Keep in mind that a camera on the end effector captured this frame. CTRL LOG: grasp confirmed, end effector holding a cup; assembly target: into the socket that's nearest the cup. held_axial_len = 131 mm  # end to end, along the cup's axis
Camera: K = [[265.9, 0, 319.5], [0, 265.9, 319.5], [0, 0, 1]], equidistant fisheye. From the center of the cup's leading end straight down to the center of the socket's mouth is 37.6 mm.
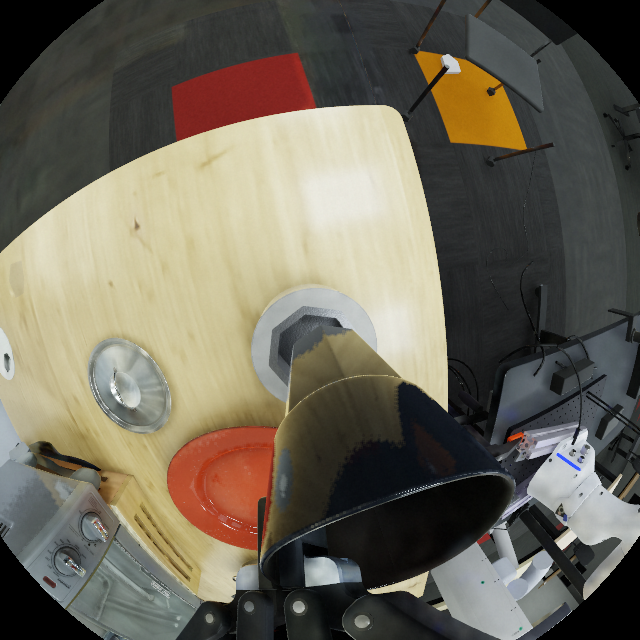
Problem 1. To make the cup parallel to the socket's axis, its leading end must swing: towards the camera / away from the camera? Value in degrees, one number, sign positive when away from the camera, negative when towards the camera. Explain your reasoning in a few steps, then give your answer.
If it were straight, the cup would be seen about 23° from end-on
It's seen about 28° from end-on
Its rear end leans 28 - 23 = 5° away from the camera, so its leading end points towards the camera
Answer: 5

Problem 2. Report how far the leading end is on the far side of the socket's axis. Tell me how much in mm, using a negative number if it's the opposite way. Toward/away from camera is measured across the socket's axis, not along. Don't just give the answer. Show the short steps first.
Leading end at [329, 362], socket at [315, 352]
Gap along the axis ≈ 37.6 mm
Pushed straight in, it lands at [321, 345]
Its miss has a component of 4.5 px towards the camera
Scale that way ≈ 1.18 px/mm
Offset = 4.5 / 1.18 = 3.8 mm
Answer: -3.8

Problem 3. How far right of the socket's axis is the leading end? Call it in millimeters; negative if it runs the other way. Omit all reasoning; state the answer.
6.7

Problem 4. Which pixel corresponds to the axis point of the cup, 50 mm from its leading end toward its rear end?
[344, 406]

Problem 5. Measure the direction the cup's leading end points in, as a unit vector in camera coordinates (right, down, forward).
[-0.12, -0.30, 0.95]

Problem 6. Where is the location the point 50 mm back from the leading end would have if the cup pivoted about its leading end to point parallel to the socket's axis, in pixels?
[344, 397]
